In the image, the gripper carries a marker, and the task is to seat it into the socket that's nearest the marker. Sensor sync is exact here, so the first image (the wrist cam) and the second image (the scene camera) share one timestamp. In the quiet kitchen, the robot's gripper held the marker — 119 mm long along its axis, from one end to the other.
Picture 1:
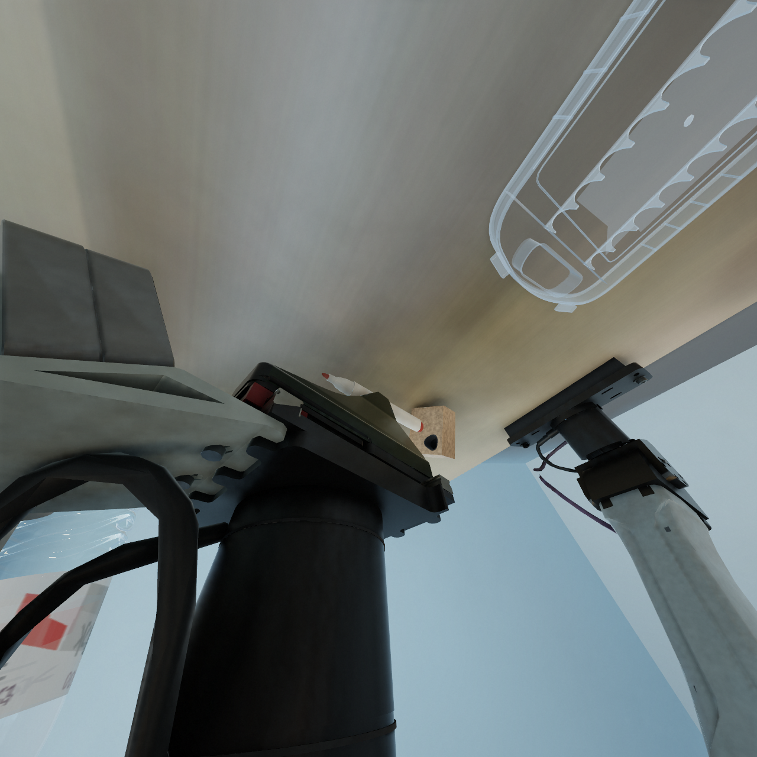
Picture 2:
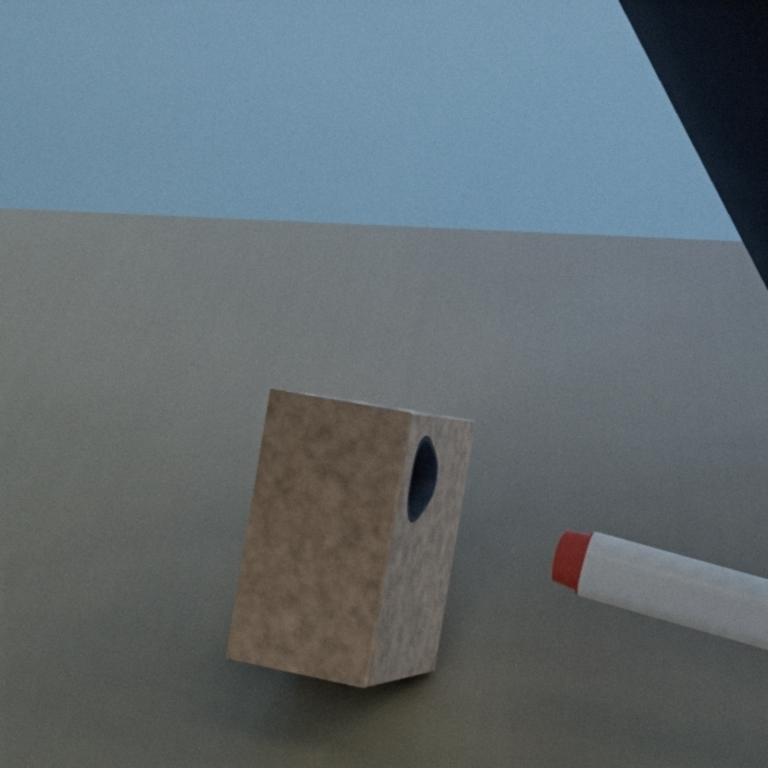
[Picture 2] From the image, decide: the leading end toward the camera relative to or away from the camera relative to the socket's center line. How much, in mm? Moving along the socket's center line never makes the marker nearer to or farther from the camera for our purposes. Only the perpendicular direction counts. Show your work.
Picture 2: leading end at [557, 554], socket at [422, 479]
Picture 1: leading end at [419, 427], socket at [431, 442]
Let g be the gap along the axis, d the offset away from picture 2's camera, and s the offset downward in picture 2
s ≈ 9.5 mm
In picture 2 it looks 27.7 mm out along the axis: 0.95 g + 0.31 d = 27.7
In picture 1 it looks 14.6 mm out along the axis: 0.52 g + 0.83 d + 0.19 s = 14.6
Solving: g = 30.3 mm, d = -3.6 mm
So: Toward, 3.6 mm
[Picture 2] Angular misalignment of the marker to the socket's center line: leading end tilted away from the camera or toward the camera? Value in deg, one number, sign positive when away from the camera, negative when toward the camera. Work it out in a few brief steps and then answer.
If it were straight, the marker would be seen about 76° from end-on
It's seen about 79° from end-on
Its back end leans 79 - 76 = 3° away from the camera, so its leading end points toward the camera
So: -3
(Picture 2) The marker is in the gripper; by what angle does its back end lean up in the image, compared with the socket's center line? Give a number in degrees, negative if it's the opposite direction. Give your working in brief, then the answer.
Leading end at [557, 554]
30 mm back along its center line: [711, 598]
If it were straight, that would be at [713, 584]
The difference has a component of 14.2 px down in the image
At about 5.41 px/mm, that's 14.2 / 5.41 = 2.6 mm
Its back end leans asin(2.6 / 30) = 5° that way, so its leading end points up in the image
So: -5
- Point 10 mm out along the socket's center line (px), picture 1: [426, 440]
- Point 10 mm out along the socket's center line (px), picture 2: [470, 487]
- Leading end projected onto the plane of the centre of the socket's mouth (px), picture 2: [408, 526]
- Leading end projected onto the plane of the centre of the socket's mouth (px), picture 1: [434, 433]
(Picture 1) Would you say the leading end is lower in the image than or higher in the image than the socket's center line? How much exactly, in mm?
Higher, 10.1 mm
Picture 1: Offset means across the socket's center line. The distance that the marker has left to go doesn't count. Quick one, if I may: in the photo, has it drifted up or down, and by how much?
Up, 10.1 mm
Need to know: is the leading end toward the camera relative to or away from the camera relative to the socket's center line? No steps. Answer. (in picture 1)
Toward
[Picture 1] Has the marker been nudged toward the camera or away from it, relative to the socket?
Toward it
